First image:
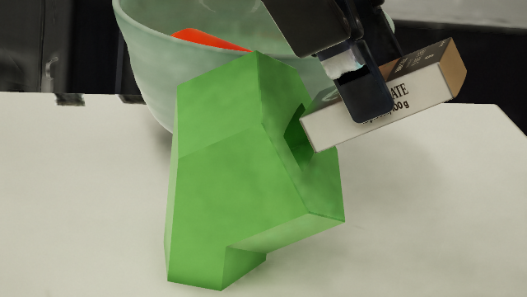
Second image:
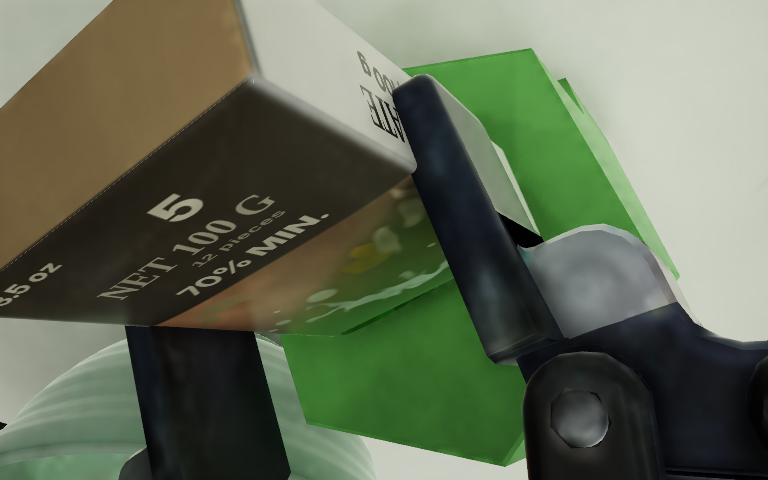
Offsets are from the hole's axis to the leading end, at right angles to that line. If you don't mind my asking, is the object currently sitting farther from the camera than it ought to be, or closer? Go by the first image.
closer

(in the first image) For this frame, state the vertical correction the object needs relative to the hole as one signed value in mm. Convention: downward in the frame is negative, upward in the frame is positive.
-4 mm
